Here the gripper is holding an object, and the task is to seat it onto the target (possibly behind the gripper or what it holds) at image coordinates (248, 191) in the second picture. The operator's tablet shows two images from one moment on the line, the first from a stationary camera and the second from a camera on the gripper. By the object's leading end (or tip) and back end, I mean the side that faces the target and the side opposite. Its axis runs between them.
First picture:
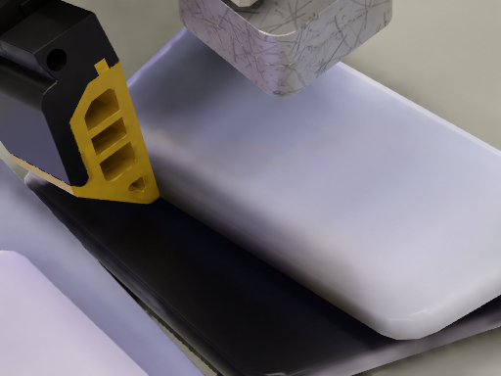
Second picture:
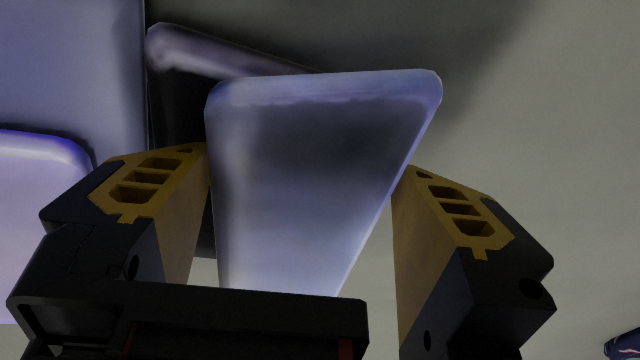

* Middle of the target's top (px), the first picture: (250, 226)
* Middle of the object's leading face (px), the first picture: (300, 173)
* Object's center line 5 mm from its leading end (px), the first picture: (296, 160)
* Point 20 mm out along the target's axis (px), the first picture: (241, 169)
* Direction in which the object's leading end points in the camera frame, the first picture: [0.28, 0.75, 0.61]
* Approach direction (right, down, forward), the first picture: [0.12, 0.82, 0.56]
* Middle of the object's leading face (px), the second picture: (288, 217)
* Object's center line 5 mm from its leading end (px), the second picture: (287, 226)
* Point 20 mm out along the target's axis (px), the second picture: (250, 230)
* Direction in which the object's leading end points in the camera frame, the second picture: [0.03, -0.77, 0.64]
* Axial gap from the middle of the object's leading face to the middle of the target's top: 12 mm
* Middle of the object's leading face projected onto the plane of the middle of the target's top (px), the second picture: (285, 195)
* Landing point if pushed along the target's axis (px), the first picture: (304, 207)
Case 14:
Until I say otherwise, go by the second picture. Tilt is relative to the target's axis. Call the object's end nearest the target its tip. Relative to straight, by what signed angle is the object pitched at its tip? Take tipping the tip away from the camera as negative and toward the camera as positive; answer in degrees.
-3°
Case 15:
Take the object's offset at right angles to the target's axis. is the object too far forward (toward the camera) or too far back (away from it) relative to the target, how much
too far back, 6 mm
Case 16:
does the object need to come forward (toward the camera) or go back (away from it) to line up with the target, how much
forward, 6 mm
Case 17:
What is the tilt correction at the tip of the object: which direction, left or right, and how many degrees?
Left, 10°
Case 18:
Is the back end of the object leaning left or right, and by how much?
Left, 10°
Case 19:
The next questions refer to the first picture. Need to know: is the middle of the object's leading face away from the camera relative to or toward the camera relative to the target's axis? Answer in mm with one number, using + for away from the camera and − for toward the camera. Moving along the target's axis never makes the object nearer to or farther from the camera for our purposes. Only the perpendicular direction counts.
+6
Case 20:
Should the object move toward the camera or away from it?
toward
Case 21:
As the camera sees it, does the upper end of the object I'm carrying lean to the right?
No
